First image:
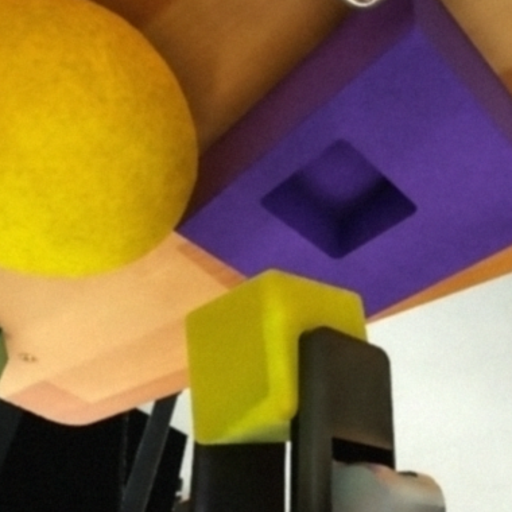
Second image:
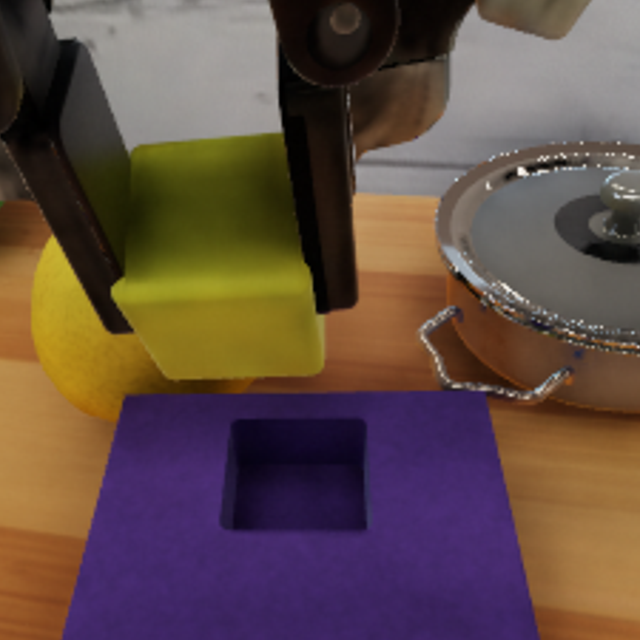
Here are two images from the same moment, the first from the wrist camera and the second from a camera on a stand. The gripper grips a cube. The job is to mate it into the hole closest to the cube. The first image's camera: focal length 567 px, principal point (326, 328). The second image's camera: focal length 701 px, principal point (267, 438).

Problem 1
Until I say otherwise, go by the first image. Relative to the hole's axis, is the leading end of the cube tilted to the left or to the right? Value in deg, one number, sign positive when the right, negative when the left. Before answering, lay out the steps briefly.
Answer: Leading end at (273, 301)
20 mm back along its center line: (284, 389)
If it were straight, that would be at (263, 379)
The difference has a component of 20.8 px to the right
At about 4.82 px/mm, that's 20.8 / 4.82 = 4.3 mm
Its rear end leans asin(4.3 / 20) = 12° that way, so its leading end points to the left
Answer: -12
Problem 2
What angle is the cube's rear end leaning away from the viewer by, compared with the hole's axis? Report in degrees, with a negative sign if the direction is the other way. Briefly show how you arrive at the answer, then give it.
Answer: If it were straight, the cube would be seen about 53° from end-on
It's seen about 70° from end-on
Its rear end leans 70 - 53 = 17° away from the viewer, so its leading end points toward the viewer
Answer: 17
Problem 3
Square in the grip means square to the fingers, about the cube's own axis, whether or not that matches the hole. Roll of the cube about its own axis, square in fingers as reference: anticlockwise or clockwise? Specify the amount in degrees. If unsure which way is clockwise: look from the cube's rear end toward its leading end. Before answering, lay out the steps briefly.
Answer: Across its leading end, its midline runs from (231, 321) to (320, 279)
Square in the fingers, that would run from (235, 322) to (317, 278)
So it's rolled about 4° clockwise
Answer: Clockwise, 4°
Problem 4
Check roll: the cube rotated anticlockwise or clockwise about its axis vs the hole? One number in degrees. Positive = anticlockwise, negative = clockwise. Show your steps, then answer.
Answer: Across its leading end, its midline runs from (231, 321) to (320, 279)
Matched to the hole, that would run from (233, 321) to (319, 278)
So it's rolled about 2° clockwise
Answer: -2
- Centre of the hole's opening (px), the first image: (338, 206)
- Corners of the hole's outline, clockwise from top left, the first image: (256, 202), (341, 135), (420, 209), (336, 261)
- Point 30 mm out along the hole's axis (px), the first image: (333, 296)
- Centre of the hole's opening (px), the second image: (296, 470)
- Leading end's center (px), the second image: (247, 310)
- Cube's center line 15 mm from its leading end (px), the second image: (231, 263)
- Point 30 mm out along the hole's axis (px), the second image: (290, 365)
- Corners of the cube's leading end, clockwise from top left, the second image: (178, 250), (326, 241), (324, 378), (165, 383)
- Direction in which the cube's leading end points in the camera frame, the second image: [0.16, 0.35, 0.92]
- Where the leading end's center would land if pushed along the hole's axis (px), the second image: (261, 432)
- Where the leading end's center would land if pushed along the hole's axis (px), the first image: (286, 197)
